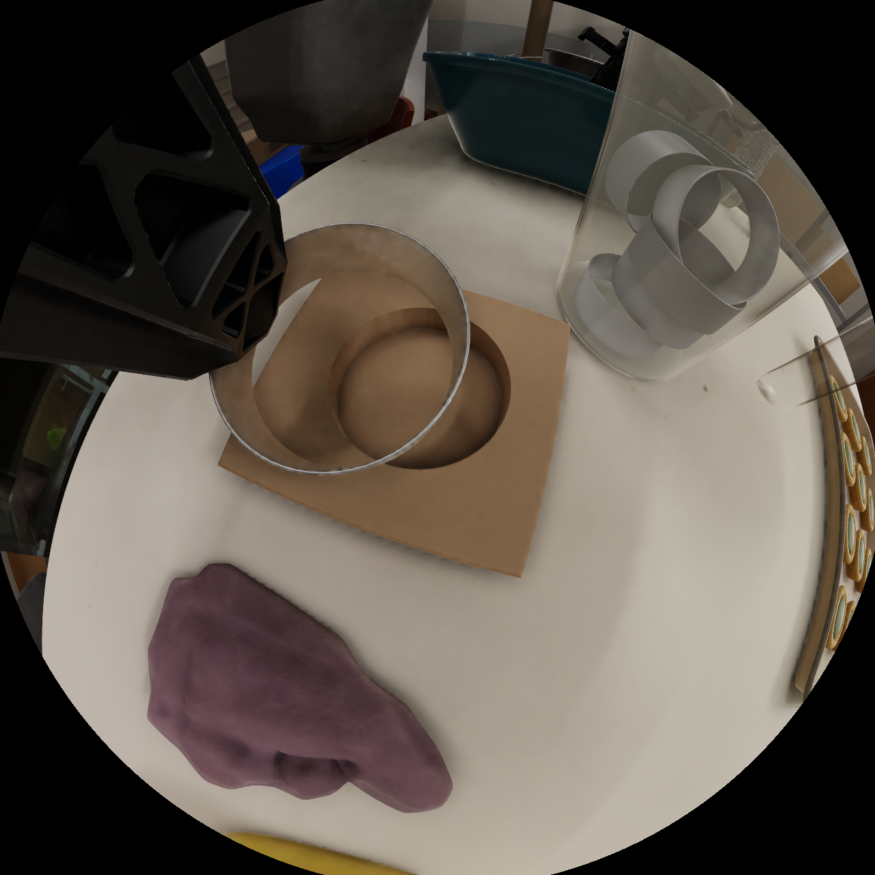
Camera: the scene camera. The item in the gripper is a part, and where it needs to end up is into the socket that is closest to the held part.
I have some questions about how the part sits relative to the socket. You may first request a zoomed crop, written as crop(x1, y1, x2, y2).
crop(70, 220, 600, 750)
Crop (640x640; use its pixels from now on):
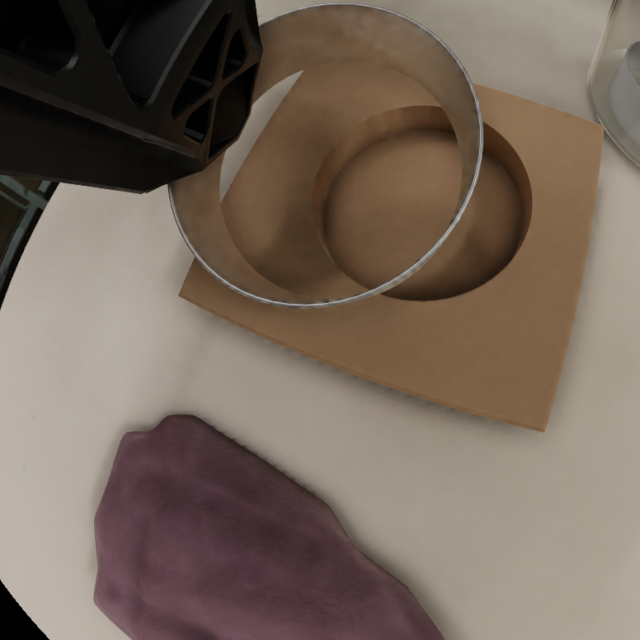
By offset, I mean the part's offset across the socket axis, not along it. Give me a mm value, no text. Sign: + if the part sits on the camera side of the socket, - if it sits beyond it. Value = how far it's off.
1.5
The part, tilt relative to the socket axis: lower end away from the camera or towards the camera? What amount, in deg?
away, 15°
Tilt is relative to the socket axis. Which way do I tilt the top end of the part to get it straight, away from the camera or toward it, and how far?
Away from the camera, 15 degrees
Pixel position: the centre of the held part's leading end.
[333, 169]
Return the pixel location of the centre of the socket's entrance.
[421, 189]
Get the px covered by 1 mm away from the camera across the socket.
3.9
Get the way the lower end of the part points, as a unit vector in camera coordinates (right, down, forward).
[-0.09, 0.06, 0.99]
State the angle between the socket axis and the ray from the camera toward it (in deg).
29°
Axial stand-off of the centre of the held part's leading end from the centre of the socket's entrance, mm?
17.3 mm
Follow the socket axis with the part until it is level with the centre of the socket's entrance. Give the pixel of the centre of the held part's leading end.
[350, 210]
